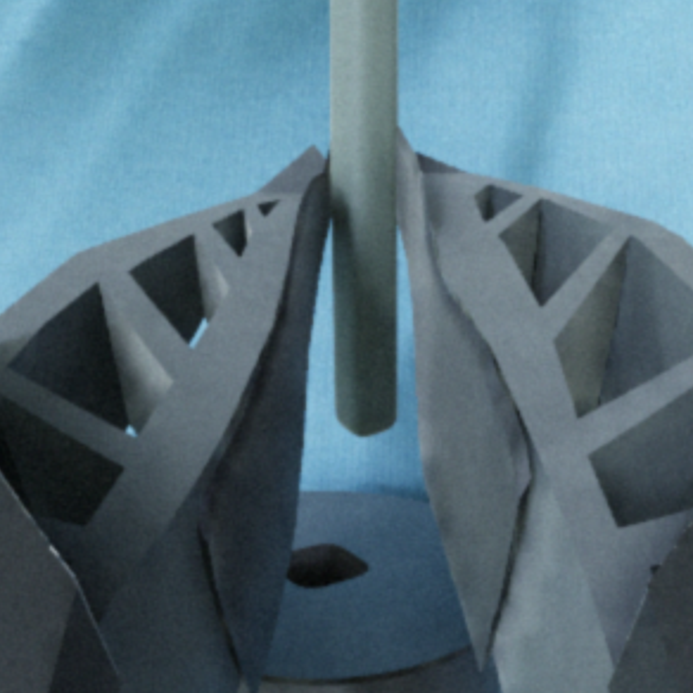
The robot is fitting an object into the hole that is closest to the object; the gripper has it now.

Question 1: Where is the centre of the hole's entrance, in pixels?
(319, 564)
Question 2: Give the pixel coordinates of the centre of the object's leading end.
(366, 425)
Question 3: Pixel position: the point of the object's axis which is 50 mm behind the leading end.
(364, 33)
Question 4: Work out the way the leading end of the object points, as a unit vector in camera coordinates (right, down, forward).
[0.00, 0.98, 0.19]
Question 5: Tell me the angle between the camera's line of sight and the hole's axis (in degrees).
62 deg
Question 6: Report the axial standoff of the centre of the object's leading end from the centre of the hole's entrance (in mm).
22.4 mm
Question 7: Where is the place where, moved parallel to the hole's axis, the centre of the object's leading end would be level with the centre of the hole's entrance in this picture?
(366, 575)
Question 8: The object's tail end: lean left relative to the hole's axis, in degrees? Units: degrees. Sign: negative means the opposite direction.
1
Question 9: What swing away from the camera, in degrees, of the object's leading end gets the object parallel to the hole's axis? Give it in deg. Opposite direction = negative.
-12
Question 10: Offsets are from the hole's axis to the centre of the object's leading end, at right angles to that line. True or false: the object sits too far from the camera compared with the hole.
False
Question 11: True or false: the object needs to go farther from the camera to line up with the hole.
True
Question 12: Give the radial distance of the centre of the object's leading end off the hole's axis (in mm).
7.3 mm
